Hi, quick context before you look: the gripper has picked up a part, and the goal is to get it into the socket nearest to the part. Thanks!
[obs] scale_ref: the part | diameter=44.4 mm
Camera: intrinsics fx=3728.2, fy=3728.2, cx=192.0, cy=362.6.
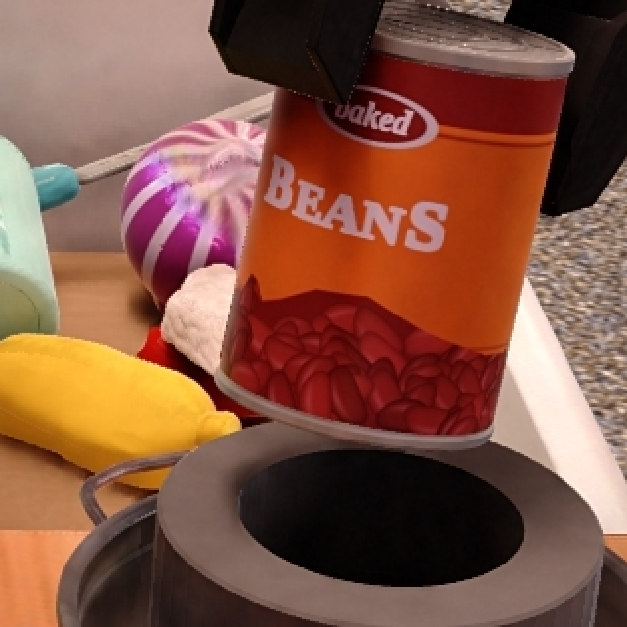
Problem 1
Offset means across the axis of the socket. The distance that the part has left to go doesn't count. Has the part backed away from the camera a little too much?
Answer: Yes
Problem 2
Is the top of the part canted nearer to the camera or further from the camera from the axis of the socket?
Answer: Further
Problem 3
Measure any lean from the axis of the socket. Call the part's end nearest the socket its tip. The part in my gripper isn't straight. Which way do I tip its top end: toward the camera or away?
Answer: Toward the camera.
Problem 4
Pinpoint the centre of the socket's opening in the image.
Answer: x=380, y=516
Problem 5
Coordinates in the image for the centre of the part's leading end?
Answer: x=352, y=407
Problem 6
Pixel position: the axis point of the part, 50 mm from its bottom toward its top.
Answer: x=418, y=97
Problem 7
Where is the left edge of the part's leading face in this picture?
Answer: x=213, y=378
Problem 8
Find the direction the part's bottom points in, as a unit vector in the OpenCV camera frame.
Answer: [-0.19, 0.95, 0.24]
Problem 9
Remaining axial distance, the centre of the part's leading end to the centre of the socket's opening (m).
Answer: 0.0171 m
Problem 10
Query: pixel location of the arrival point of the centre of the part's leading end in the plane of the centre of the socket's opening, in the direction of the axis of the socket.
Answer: x=342, y=503
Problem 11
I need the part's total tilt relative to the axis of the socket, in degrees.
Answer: 13.7°
